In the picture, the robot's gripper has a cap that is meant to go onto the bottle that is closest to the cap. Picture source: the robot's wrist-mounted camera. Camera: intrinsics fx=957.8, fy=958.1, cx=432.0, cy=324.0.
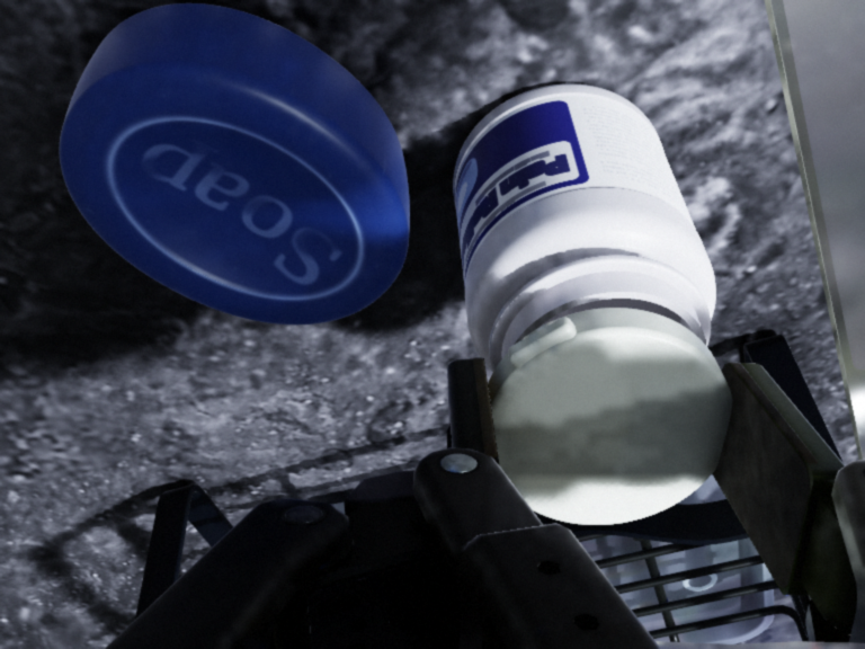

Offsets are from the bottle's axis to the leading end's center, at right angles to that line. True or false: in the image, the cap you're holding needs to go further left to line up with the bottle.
False

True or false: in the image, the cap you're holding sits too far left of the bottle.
True

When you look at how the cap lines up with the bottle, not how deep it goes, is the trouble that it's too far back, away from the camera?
Yes

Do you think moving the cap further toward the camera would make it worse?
No

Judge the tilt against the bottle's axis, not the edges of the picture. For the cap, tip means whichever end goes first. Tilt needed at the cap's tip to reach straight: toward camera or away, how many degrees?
Toward, 10°
